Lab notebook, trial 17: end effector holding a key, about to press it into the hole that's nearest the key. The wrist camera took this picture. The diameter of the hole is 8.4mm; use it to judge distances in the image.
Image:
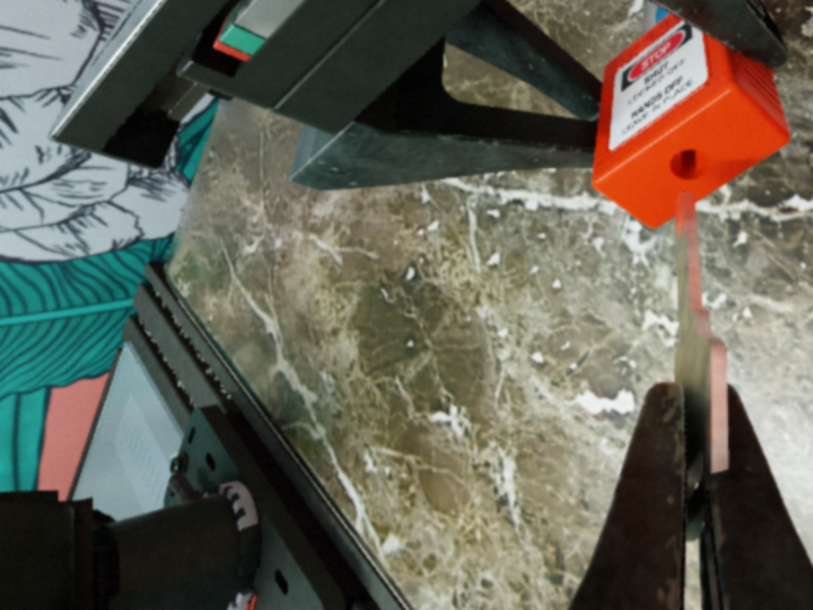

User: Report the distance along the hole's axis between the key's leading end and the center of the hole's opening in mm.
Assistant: 8.7 mm
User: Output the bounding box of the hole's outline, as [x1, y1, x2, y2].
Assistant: [669, 149, 710, 179]
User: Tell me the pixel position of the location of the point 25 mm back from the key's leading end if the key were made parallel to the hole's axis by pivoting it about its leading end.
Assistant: (691, 306)
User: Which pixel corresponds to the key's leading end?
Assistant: (684, 195)
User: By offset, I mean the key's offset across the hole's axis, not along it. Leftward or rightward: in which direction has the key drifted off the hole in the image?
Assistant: Leftward
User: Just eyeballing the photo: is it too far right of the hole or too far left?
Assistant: It's too far left.
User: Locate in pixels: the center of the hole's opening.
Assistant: (690, 164)
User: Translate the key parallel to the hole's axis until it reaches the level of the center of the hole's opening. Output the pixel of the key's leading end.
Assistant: (682, 165)
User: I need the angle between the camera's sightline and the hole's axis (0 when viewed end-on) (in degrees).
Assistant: 42°
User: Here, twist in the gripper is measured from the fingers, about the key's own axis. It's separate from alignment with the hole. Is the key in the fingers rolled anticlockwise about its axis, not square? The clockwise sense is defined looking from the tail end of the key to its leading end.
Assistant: No
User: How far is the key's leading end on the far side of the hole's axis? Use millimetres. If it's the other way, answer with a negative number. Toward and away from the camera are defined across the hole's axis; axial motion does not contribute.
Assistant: -0.1
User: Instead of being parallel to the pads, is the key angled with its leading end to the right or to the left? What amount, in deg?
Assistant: Left, 2°
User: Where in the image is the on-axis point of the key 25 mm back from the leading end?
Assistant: (689, 306)
